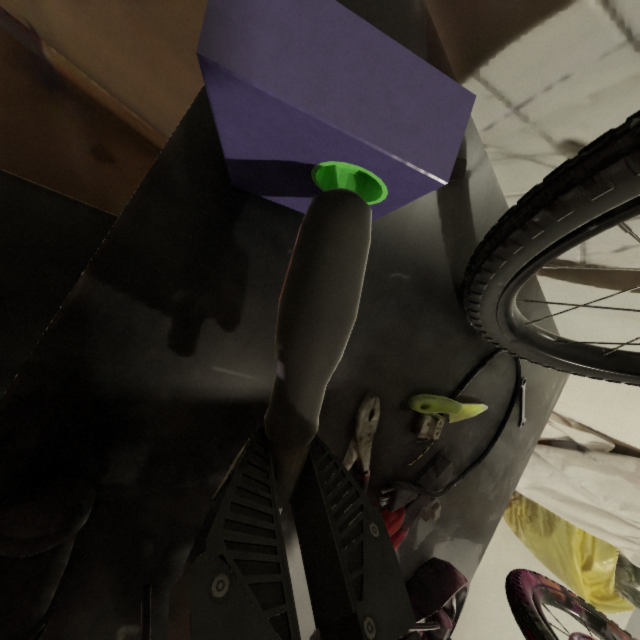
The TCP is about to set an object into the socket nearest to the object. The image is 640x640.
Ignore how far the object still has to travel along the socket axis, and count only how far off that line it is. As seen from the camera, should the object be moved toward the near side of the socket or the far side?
far
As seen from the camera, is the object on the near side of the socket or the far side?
near
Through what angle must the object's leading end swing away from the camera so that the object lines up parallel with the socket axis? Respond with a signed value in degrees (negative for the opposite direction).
0
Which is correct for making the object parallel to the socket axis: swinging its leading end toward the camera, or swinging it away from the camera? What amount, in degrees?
0°
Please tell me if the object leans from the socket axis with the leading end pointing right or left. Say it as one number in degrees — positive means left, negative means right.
1
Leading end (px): (345,195)
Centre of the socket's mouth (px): (348,186)
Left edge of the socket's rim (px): (315,175)
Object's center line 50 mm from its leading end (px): (314,312)
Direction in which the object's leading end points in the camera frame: [0.26, -0.96, -0.09]
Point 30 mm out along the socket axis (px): (328,256)
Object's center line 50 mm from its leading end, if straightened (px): (311,311)
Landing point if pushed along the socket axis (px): (349,183)
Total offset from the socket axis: 2.2 mm
